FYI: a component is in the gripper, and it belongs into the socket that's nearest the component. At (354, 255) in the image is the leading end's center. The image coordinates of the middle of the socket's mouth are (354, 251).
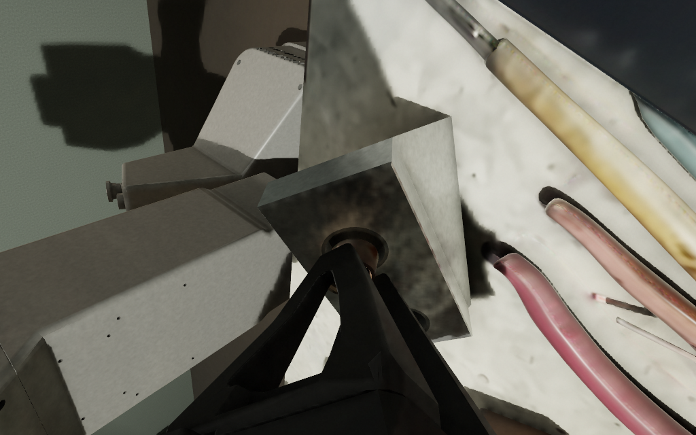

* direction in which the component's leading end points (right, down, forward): [0.09, -0.64, 0.76]
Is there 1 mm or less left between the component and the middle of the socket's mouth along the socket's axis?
yes
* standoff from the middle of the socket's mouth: 1 mm
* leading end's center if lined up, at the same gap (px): (354, 252)
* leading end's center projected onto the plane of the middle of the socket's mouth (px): (354, 254)
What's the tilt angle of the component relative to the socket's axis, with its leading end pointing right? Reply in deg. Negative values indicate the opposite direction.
-1
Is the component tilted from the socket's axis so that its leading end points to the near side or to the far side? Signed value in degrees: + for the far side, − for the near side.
1
